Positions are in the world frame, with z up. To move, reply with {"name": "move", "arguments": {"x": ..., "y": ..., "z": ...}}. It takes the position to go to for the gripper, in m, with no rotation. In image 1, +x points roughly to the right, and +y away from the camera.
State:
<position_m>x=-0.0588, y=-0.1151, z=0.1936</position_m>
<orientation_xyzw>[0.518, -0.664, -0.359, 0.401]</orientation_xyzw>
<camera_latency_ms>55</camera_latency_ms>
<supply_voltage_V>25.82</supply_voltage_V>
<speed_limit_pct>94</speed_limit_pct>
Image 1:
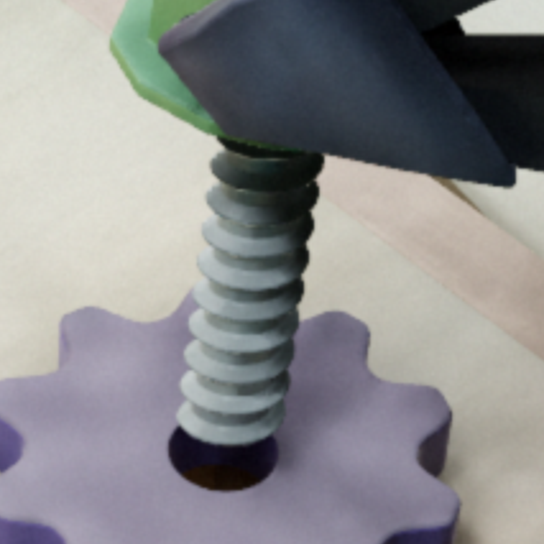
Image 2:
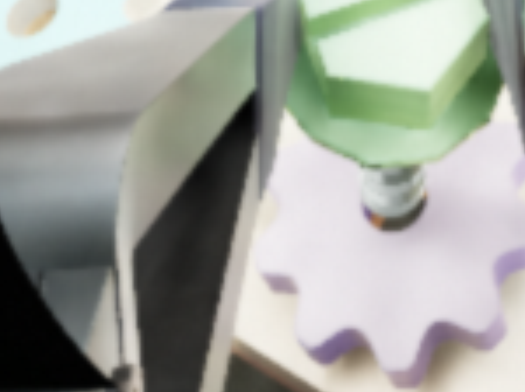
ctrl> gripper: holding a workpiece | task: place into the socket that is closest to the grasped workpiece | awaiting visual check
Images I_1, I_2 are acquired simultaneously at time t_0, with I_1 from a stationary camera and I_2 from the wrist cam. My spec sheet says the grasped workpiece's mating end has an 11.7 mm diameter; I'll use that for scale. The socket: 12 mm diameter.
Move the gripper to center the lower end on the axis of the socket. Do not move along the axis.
{"name": "move", "arguments": {"x": -0.0588, "y": -0.1151, "z": 0.1936}}
